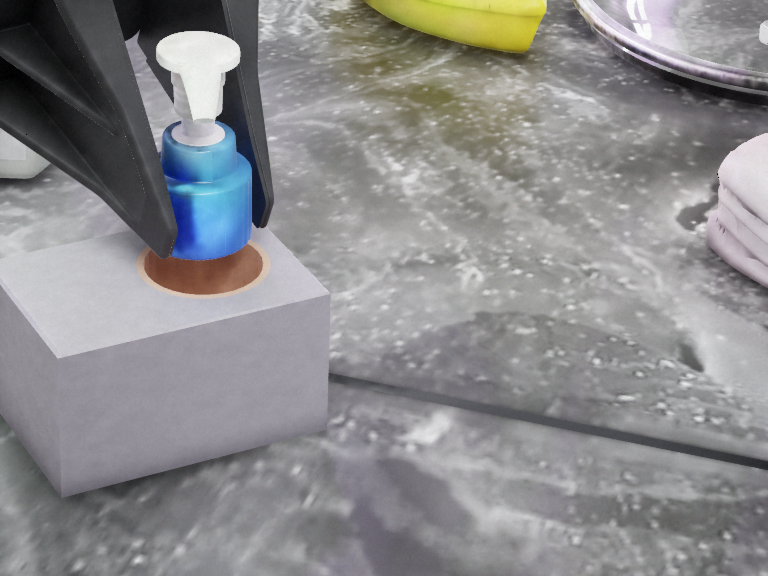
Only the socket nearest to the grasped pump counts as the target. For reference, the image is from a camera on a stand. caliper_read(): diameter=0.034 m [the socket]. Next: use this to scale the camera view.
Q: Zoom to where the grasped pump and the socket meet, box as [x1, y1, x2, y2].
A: [0, 0, 440, 440]
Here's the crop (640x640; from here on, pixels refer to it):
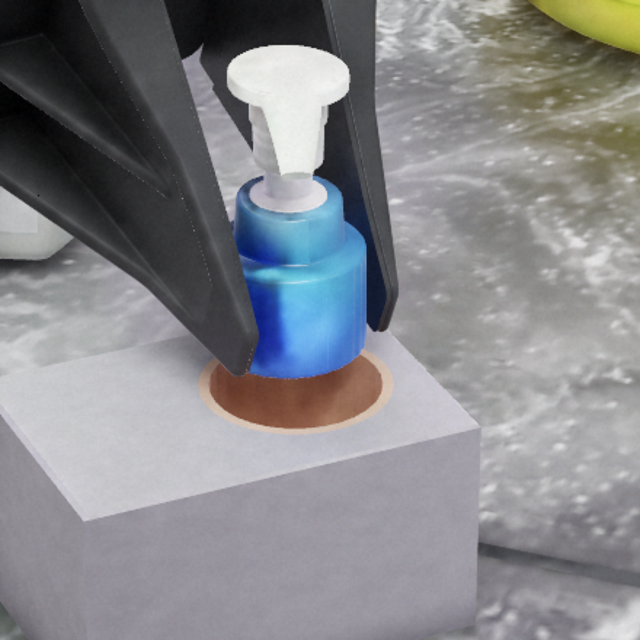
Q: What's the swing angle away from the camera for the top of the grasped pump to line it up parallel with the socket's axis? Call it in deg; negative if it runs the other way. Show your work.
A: Lower end at x=288, y=341
50 mm back along its center line: x=289, y=109
If it were straight, that would be at x=288, y=109
The difference has a component of 0.2 px away from the camera
At about 2.39 px/mm, that's 0.2 / 2.39 = 0.1 mm
Its top leans asin(0.1 / 50) = 0° that way
So: 0
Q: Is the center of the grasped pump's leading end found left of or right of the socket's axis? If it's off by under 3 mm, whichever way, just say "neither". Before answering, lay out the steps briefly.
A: Lower end at x=288, y=341, socket at x=295, y=383
Gap along the axis ≈ 8.1 mm
Pushed straight in, it lands at x=287, y=377
Its miss has a component of 7.9 px left
Scale that way ≈ 5.16 px/mm
Offset = 7.9 / 5.16 = 1.5 mm
So: neither
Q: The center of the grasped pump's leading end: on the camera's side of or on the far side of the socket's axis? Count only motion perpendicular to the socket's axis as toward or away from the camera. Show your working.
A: Lower end at x=288, y=341, socket at x=295, y=383
Gap along the axis ≈ 8.1 mm
Pushed straight in, it lands at x=287, y=377
Its miss has a component of 6.3 px away from the camera
Scale that way ≈ 2.6 px/mm
Offset = 6.3 / 2.6 = 2.4 mm
So: Far side
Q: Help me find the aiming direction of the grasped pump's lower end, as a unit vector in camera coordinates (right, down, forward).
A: [-0.04, 0.86, 0.51]
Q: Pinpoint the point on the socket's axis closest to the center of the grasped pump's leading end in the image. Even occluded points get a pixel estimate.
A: x=295, y=347
